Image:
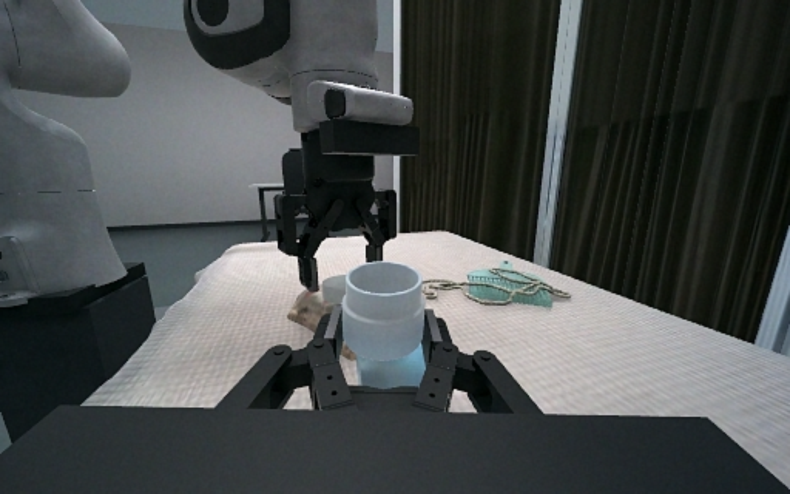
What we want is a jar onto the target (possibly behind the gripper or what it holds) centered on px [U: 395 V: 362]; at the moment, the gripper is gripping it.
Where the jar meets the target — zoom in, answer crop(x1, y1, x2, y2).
crop(250, 264, 480, 494)
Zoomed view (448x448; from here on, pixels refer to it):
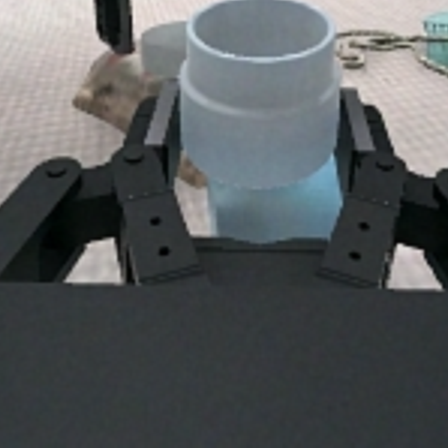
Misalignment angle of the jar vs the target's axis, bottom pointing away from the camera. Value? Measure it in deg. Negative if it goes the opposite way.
8
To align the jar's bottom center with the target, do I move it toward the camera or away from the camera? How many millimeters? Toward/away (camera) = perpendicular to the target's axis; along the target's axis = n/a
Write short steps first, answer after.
Bottom at (259, 137), target at (284, 192)
Gap along the axis ≈ 28.4 mm
Pushed straight on, it lands at (260, 214)
Its miss has a component of 21.6 px toward the camera
Scale that way ≈ 1.74 px/mm
Offset = 21.6 / 1.74 = 12.4 mm
Final answer: 12.4 mm away
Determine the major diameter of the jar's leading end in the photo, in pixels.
154
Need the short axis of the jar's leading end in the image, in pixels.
95
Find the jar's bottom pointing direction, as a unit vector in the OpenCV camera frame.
[-0.03, 0.93, 0.36]
